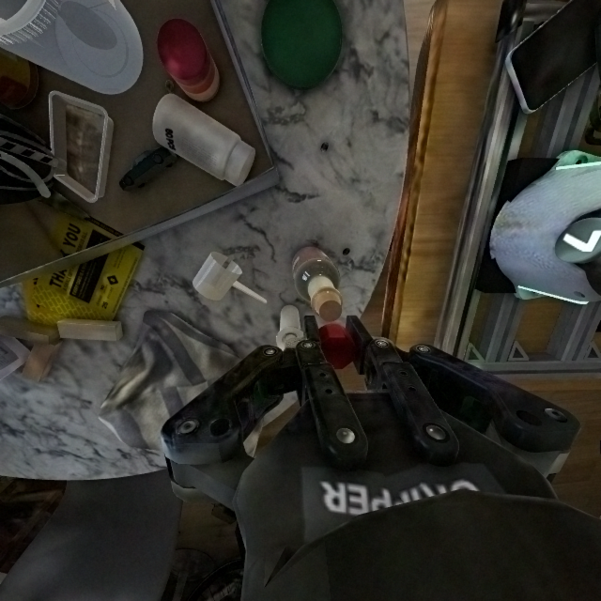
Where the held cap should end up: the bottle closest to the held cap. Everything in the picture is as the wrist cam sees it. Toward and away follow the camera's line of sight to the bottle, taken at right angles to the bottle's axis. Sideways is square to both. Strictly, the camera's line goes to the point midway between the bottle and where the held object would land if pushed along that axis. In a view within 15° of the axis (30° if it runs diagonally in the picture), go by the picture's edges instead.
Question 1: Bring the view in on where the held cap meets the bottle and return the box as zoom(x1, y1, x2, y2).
zoom(290, 300, 390, 400)
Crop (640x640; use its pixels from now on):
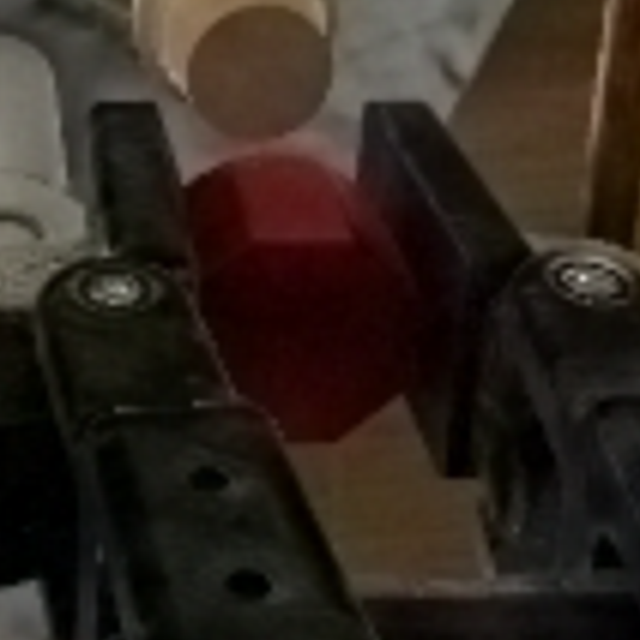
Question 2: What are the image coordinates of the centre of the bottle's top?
[260, 74]
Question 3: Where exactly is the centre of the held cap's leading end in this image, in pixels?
[265, 256]
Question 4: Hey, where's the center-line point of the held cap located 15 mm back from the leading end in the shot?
[294, 348]
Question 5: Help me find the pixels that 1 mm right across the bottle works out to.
8.5
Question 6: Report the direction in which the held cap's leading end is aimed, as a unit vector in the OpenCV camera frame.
[-0.06, -0.42, 0.91]
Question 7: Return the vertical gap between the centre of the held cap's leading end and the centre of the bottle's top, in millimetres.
34 mm
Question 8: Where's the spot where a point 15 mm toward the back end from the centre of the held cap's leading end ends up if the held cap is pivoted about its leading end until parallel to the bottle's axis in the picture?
[294, 336]
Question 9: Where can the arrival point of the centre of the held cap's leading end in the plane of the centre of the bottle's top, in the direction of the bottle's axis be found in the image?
[215, 117]
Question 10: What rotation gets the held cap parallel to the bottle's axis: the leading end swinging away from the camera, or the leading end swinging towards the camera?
Away
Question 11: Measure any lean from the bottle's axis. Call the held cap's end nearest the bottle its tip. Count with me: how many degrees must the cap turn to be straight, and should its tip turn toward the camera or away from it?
4.7 degrees, away from the camera.
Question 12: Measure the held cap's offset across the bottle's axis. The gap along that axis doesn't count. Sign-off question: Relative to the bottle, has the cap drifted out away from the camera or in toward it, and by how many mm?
Out away from the camera, 3 mm
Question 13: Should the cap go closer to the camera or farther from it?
Closer
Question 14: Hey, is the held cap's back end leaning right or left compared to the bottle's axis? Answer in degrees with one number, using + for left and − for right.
1.7
